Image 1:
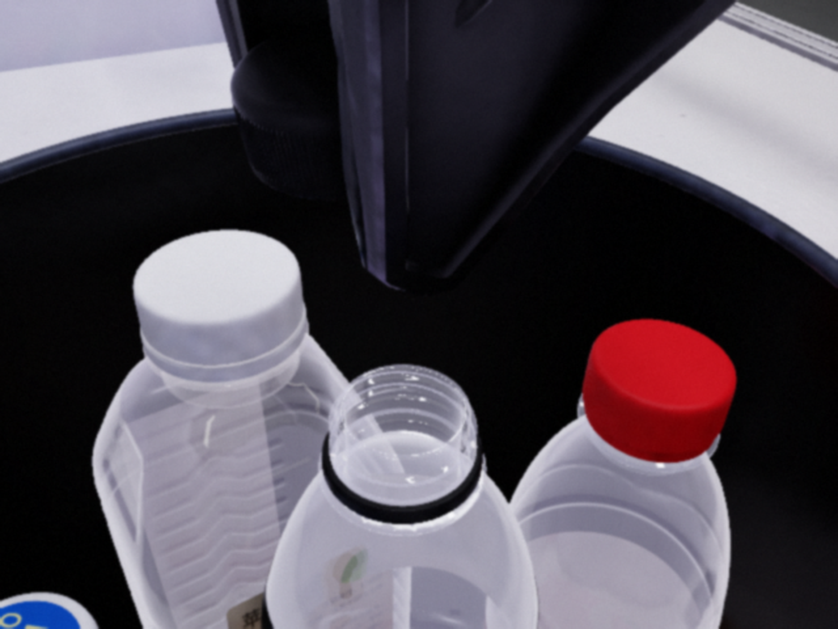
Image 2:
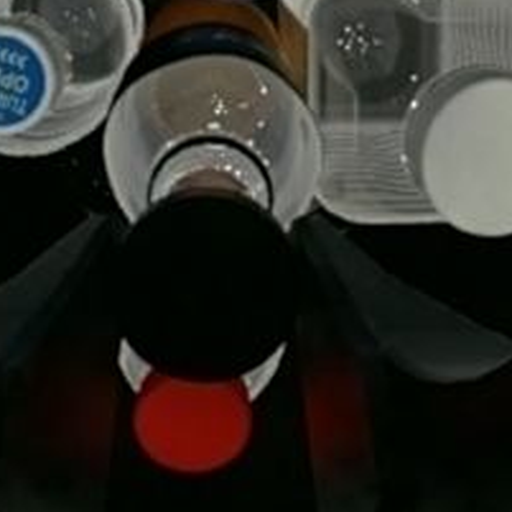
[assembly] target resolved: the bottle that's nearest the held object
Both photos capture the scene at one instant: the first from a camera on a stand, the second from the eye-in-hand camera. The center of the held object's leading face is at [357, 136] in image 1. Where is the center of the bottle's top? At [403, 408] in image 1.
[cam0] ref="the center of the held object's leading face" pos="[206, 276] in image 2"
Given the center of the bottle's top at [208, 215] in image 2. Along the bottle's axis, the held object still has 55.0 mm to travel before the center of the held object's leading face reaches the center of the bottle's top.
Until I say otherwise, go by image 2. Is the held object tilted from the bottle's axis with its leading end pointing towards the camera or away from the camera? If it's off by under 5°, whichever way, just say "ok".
away
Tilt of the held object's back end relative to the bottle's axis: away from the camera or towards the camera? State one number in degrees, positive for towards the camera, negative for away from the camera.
10
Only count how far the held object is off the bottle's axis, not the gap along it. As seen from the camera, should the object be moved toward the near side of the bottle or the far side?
far
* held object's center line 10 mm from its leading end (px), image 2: [204, 291]
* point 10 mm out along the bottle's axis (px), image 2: [207, 229]
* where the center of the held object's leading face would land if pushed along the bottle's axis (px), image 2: [211, 183]
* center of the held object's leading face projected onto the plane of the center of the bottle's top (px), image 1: [365, 420]
